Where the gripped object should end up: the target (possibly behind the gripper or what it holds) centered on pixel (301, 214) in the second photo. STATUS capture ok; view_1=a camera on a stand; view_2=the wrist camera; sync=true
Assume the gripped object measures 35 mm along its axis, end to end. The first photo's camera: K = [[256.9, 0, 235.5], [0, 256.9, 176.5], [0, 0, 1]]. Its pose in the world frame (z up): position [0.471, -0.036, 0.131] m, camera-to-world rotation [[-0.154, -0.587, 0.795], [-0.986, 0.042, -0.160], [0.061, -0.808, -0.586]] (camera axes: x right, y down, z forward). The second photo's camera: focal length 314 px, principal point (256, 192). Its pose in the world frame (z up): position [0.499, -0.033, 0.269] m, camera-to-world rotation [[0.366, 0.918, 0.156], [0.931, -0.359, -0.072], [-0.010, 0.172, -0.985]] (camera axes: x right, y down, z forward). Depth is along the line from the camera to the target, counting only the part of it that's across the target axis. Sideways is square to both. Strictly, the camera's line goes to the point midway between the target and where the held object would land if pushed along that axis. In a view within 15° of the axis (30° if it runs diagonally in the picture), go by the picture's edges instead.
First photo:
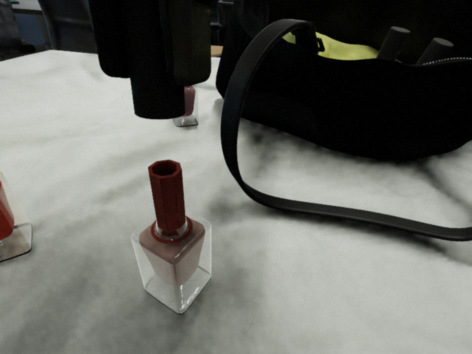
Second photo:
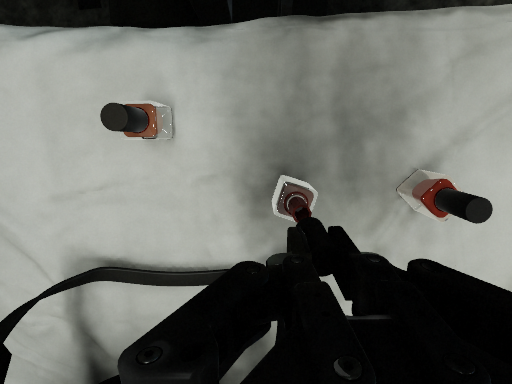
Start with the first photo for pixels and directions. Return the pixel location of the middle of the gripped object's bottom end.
(160, 113)
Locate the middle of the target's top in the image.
(164, 168)
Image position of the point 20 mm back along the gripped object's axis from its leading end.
(155, 49)
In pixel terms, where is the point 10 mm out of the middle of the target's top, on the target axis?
(162, 145)
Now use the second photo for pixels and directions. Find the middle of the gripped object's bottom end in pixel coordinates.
(309, 230)
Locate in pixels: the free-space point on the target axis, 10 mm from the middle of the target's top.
(304, 218)
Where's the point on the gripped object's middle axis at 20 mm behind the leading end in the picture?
(316, 246)
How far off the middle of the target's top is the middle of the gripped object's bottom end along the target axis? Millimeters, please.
19.9 mm
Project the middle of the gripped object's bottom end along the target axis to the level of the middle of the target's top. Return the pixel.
(304, 221)
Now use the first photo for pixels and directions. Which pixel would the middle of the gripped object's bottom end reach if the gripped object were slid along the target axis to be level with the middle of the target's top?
(166, 161)
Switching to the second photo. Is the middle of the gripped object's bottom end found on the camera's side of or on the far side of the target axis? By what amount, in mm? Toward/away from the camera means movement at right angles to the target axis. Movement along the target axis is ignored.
4.8 mm to the far side
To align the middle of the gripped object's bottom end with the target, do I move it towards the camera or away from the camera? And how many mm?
4.8 mm towards
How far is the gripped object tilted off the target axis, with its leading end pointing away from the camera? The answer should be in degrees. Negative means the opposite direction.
-8
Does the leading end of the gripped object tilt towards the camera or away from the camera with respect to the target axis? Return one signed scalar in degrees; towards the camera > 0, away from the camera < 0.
+8
